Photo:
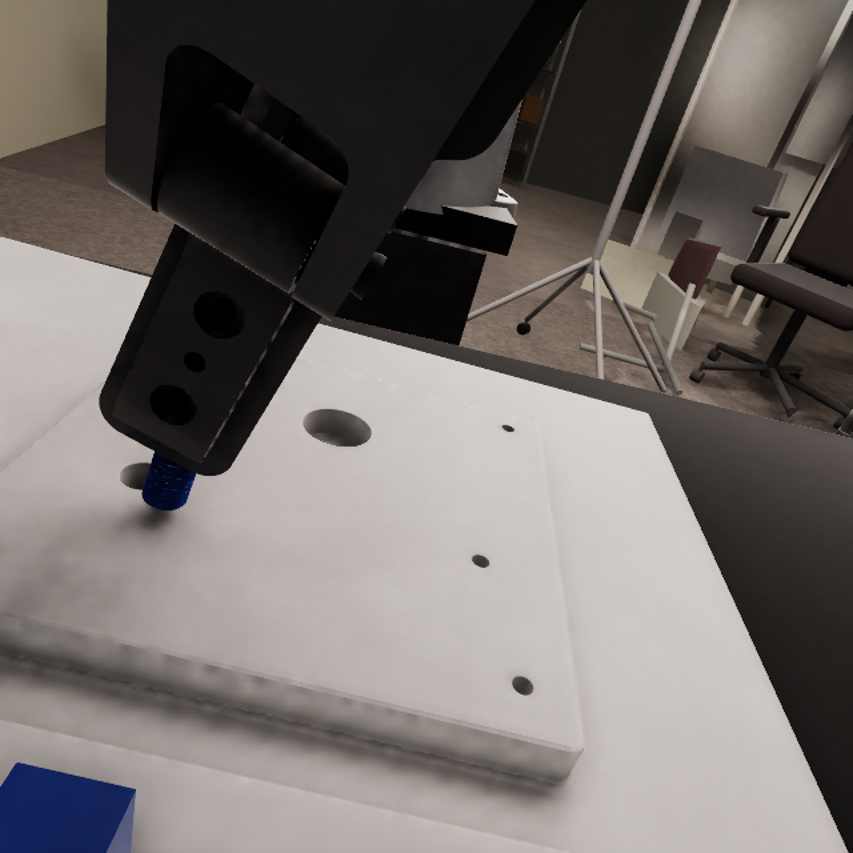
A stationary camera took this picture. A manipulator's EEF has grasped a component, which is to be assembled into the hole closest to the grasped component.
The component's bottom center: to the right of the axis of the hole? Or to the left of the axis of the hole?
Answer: right

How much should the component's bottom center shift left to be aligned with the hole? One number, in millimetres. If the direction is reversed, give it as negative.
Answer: 3.9

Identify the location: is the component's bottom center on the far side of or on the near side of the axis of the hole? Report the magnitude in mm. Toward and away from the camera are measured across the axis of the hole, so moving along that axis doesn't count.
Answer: near side, 11.0 mm

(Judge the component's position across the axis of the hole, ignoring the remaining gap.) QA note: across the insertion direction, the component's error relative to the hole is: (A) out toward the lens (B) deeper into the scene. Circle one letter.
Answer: A

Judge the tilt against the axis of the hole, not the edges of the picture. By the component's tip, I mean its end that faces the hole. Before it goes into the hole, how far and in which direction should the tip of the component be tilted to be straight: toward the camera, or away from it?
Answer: 4° toward the camera

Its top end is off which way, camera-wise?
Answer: Toward the camera.

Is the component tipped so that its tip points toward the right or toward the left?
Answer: Its tip points toward the left.

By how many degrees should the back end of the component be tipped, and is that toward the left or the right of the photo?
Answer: 9°, toward the left.

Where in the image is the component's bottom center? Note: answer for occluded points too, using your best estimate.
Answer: (164, 497)

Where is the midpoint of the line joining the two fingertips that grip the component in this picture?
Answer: (204, 381)

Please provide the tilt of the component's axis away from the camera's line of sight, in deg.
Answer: 49°

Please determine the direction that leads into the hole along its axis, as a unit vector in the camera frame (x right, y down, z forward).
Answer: [-0.25, 0.84, 0.48]

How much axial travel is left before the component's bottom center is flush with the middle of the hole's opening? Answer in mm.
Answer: 3.3 mm

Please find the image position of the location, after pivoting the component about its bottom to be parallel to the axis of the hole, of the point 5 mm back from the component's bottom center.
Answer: (166, 475)

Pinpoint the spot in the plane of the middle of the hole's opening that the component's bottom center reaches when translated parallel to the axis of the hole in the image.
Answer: (163, 511)

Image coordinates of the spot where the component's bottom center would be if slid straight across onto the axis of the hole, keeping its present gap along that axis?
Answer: (144, 462)
